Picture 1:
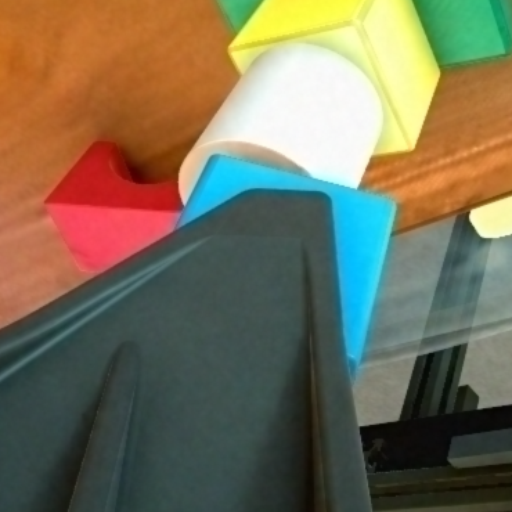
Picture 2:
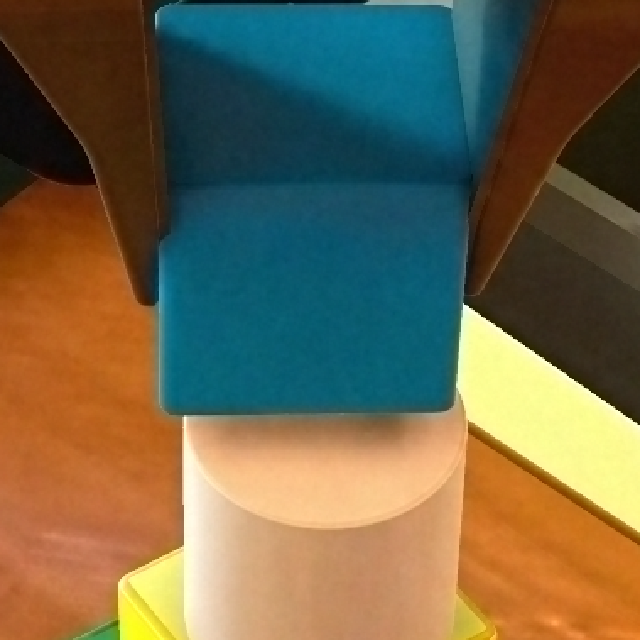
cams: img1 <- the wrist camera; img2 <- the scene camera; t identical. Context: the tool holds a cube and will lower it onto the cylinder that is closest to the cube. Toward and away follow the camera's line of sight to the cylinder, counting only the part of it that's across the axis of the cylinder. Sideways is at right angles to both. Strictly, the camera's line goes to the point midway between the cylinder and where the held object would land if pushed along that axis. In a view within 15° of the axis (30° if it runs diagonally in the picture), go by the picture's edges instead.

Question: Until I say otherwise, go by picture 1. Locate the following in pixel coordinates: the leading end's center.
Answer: (294, 238)
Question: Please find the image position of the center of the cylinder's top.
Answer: (255, 208)
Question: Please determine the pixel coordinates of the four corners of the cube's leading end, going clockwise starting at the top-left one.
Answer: (209, 150), (399, 197), (367, 315), (205, 272)
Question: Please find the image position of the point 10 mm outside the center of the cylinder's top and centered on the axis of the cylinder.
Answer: (232, 250)
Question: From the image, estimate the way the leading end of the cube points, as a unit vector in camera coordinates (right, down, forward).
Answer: [0.20, -0.66, 0.72]
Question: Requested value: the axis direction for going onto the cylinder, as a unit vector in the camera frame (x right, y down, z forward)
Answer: [0.28, -0.64, 0.72]
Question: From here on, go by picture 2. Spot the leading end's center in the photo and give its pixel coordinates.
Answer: (303, 320)
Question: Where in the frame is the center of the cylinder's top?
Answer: (325, 419)
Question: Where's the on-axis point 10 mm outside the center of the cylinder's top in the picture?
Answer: (328, 349)
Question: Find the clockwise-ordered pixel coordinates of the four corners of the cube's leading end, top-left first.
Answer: (157, 230), (437, 228), (456, 414), (160, 418)
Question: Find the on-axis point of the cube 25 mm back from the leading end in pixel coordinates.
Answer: (308, 123)
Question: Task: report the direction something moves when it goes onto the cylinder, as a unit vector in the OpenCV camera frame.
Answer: [-0.04, 0.70, 0.72]
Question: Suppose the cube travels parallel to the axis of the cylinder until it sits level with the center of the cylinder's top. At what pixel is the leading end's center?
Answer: (302, 358)
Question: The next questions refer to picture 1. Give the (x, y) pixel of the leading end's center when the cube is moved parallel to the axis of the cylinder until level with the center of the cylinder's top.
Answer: (305, 215)
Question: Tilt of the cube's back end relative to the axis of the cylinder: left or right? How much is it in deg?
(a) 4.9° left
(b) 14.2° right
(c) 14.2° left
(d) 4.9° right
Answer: d
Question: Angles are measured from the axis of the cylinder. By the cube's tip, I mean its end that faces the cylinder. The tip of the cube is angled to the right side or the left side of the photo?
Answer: It is angled to the left side.
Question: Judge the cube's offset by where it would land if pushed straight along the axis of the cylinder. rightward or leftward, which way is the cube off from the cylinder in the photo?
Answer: rightward
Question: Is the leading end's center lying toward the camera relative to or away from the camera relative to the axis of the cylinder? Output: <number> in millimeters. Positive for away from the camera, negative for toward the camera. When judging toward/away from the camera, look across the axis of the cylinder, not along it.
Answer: -4.0
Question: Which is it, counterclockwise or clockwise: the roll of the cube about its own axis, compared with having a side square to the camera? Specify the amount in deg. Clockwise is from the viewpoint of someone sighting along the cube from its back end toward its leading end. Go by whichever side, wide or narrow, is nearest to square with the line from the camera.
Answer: counterclockwise, 7.0°
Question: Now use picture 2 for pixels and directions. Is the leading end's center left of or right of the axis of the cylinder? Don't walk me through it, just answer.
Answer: left
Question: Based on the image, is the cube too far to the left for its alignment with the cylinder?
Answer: Yes
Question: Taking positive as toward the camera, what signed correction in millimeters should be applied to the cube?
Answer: +8.4 mm
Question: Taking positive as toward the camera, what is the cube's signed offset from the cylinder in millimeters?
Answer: -8.4 mm
